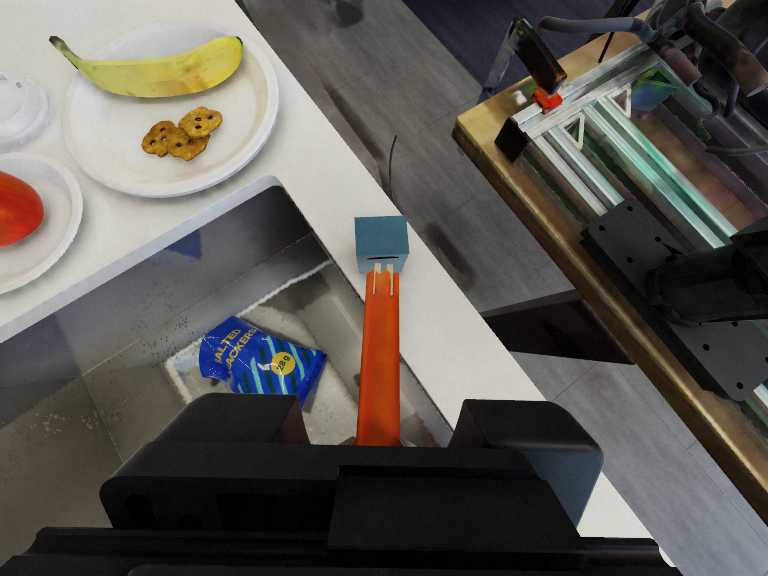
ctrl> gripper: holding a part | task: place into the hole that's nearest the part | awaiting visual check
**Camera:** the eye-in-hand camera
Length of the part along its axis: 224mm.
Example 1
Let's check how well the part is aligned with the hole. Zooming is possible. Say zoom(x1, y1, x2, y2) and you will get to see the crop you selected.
zoom(320, 190, 500, 370)
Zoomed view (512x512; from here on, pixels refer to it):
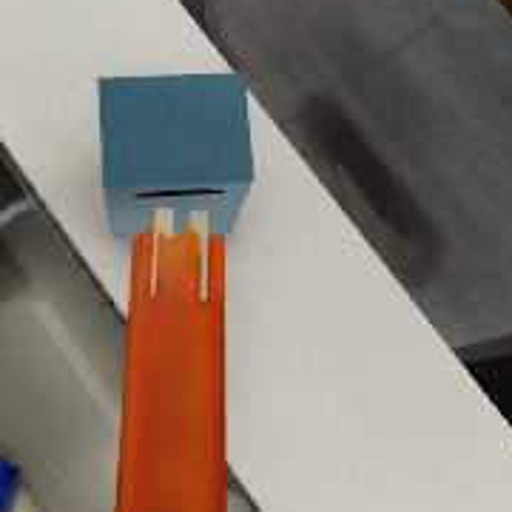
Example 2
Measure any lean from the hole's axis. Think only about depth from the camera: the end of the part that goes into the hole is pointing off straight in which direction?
Away from the camera
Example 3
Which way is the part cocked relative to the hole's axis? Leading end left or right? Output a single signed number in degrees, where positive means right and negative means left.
5
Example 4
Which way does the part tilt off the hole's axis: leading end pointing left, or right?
Right
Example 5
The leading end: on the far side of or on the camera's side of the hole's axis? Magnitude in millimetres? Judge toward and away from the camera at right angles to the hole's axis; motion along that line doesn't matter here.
Can't tell exactly from this view: somewhere between 11.0 mm to the camera's side and 0.0 mm. I'd look again from closer, or from another side.
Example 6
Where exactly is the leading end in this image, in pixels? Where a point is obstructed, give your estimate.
(181, 212)
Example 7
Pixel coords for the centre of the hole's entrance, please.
(179, 192)
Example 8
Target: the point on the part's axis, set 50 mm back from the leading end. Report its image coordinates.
(175, 379)
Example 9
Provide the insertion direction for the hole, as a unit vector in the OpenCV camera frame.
[-0.07, -0.98, 0.20]
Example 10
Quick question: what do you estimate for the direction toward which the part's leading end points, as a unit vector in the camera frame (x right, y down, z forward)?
[0.03, -0.88, 0.47]
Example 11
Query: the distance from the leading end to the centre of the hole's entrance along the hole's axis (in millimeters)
7.1 mm
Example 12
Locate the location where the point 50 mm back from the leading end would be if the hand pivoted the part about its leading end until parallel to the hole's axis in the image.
(194, 389)
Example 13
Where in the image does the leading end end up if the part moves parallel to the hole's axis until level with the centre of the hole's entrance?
(179, 188)
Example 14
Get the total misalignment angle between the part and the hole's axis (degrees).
17°
